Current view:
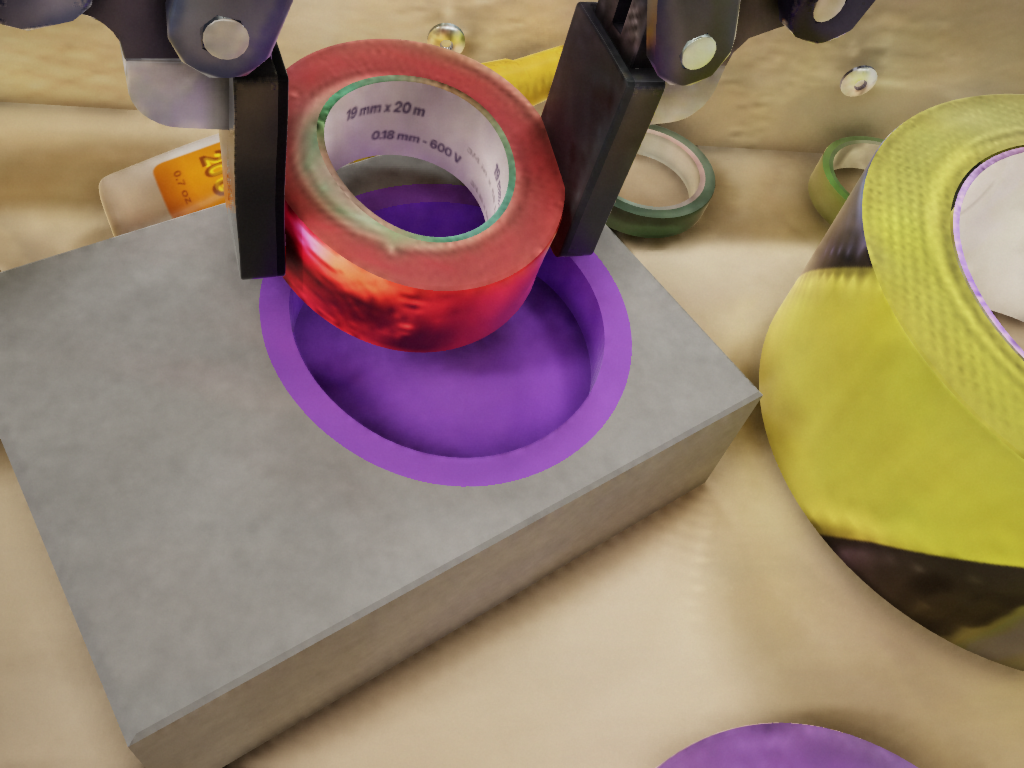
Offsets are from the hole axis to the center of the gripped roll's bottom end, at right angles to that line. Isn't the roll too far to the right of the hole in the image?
No
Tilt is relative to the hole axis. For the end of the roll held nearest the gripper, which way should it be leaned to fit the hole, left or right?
left
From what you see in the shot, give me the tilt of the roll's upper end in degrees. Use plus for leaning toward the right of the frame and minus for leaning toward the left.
7°
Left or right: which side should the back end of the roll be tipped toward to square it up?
Left
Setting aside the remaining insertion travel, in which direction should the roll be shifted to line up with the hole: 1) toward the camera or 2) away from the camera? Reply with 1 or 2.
1
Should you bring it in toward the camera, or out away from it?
In toward the camera
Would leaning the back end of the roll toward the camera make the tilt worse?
Yes
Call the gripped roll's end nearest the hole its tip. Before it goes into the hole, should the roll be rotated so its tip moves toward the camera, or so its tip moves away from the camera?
It should be rotated so its tip moves toward the camera.
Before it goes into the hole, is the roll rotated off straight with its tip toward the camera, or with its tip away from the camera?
It's rotated with its tip away from the camera.
